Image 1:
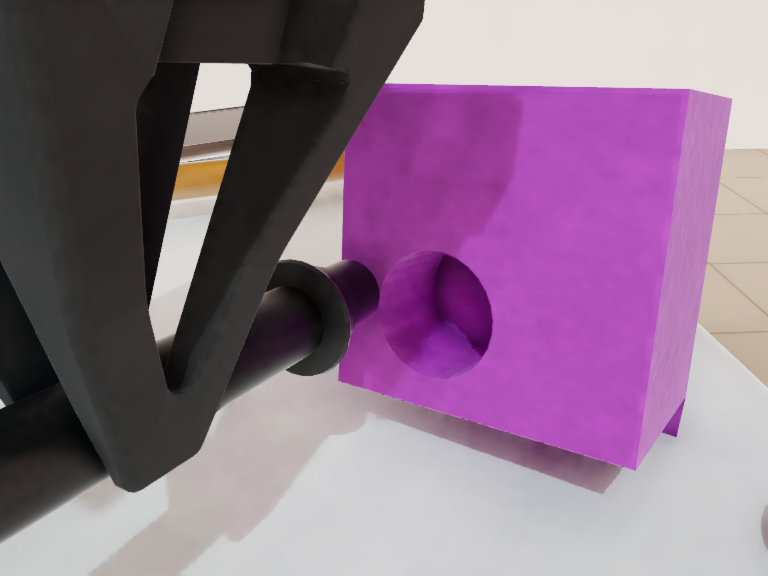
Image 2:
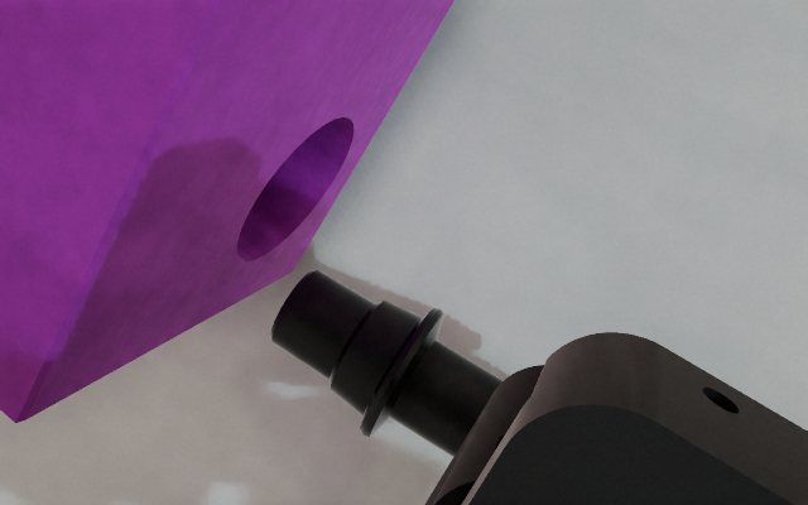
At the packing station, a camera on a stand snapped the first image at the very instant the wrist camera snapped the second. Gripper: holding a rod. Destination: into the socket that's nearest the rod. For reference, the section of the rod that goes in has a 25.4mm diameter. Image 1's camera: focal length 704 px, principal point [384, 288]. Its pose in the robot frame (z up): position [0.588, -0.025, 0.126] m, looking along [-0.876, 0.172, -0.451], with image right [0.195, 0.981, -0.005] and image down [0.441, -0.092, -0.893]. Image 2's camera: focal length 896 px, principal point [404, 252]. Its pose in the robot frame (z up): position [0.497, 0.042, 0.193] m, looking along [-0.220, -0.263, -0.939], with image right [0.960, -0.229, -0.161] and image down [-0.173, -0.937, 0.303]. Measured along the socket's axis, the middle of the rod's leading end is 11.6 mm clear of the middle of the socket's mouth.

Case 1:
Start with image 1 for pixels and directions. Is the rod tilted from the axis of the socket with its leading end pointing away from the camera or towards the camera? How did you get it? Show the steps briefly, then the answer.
If it were straight, the rod would be seen about 38° from end-on
It's seen about 35° from end-on
Its tail end leans 38 - 35 = 3° towards the camera, so its leading end points away from the camera
So: Away
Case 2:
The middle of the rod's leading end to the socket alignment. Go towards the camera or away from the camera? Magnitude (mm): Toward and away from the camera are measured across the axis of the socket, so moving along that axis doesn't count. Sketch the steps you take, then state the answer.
Image 1: leading end at [353, 289], socket at [432, 315]
Image 2: leading end at [293, 304], socket at [297, 190]
Let g be the gap along the axis, d the offset away from image 1's camera, and s the offset downward in image 1
s ≈ -12.2 mm
In image 1 it looks 14.8 mm out along the axis: 0.54 g + 0.84 d + 0.06 s = 14.8
In image 2 it looks 11.6 mm out along the axis: 0.96 g + 0.23 d + 0.17 s = 11.6
Solving: g = 11.6 mm, d = 11.0 mm
So: Towards, 11.0 mm
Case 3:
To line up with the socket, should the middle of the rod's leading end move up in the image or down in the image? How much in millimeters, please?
Down, 12.2 mm
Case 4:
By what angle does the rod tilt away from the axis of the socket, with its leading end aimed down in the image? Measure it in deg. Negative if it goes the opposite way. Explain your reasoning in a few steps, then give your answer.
Leading end at [353, 289]
50 mm back along its center line: [208, 365]
If it were straight, that would be at [186, 341]
The difference has a component of 30.0 px down in the image
At about 5.65 px/mm, that's 30.0 / 5.65 = 5.3 mm
Its tail end leans asin(5.3 / 50) = 6° that way, so its leading end points up in the image
So: -6
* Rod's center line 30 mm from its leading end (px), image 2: [439, 394]
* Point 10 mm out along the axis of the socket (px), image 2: [341, 224]
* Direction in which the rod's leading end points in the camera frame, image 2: [-0.85, -0.50, 0.14]
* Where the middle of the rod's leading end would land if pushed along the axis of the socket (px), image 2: [243, 264]
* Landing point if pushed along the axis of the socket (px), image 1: [380, 281]
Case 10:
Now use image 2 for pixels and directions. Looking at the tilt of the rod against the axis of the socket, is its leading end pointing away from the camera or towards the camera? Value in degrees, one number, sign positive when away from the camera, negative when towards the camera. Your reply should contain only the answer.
-1
